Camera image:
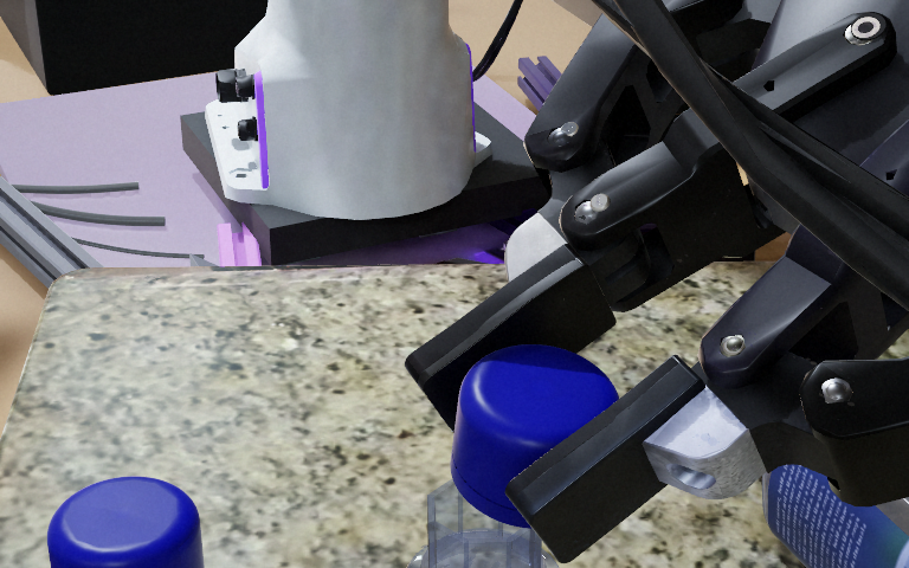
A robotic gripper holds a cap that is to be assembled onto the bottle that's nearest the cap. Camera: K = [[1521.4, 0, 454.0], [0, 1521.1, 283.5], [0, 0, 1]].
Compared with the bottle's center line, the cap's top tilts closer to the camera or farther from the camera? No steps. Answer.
Closer

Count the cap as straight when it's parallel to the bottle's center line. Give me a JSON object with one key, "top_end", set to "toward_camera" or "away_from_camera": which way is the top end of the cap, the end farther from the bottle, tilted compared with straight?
{"top_end": "toward_camera"}

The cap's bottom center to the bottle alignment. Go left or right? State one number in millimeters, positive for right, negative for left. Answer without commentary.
-8.2

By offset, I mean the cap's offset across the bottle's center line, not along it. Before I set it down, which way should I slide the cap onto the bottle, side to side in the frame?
Left

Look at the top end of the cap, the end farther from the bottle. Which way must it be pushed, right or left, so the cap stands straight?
Left

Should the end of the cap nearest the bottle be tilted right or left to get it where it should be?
right

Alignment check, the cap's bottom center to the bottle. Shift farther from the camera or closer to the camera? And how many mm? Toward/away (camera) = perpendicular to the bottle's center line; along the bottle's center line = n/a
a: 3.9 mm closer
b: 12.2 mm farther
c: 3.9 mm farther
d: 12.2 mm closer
b

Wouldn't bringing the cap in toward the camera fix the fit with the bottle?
No

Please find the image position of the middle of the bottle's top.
(484, 506)

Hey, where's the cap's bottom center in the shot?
(528, 471)

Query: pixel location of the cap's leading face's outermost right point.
(606, 479)

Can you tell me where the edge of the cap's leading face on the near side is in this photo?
(526, 529)

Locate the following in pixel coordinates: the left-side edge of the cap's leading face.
(450, 463)

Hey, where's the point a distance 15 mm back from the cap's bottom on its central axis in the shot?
(539, 411)

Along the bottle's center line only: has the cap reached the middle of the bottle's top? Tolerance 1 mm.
No

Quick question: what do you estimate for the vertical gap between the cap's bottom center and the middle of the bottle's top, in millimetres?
17.7

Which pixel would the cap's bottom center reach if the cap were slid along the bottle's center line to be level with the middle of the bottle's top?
(525, 547)
